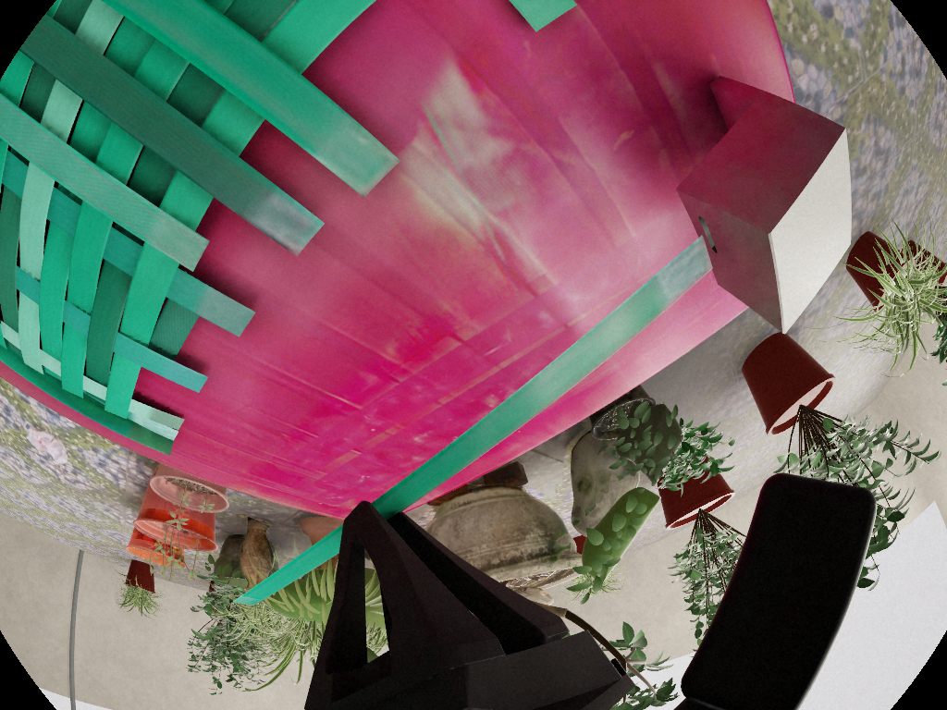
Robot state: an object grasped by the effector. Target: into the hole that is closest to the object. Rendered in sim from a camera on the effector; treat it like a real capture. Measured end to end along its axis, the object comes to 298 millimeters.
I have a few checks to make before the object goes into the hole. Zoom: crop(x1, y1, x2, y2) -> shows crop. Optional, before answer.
crop(570, 160, 780, 370)
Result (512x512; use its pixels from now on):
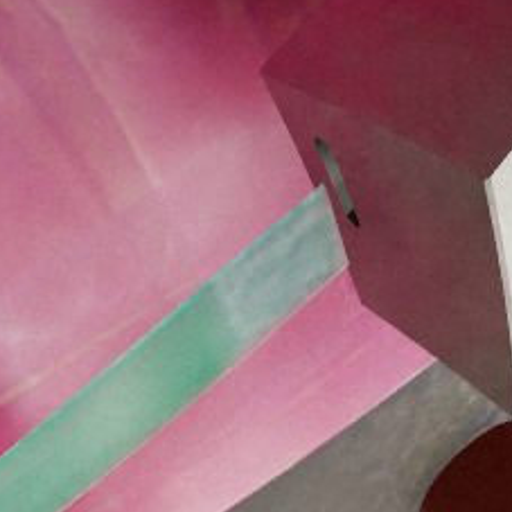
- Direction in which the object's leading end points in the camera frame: [0.72, -0.64, -0.26]
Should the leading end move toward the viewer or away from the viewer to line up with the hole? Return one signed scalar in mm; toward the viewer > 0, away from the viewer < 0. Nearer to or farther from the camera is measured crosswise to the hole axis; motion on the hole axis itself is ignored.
-5
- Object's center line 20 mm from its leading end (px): (225, 329)
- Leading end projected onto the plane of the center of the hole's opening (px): (366, 193)
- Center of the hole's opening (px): (340, 185)
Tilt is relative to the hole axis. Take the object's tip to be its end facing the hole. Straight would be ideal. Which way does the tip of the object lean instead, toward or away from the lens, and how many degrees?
Away from the lens, 2°
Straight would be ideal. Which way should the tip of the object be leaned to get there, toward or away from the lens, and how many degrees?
Toward the lens, 2°
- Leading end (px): (337, 226)
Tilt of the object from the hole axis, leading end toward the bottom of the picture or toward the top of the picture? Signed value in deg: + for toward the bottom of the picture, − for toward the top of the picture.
4
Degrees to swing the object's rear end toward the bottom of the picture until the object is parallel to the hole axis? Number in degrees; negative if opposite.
4
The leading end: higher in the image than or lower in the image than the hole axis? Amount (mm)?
3 mm lower
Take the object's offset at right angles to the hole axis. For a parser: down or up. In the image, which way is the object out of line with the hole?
down
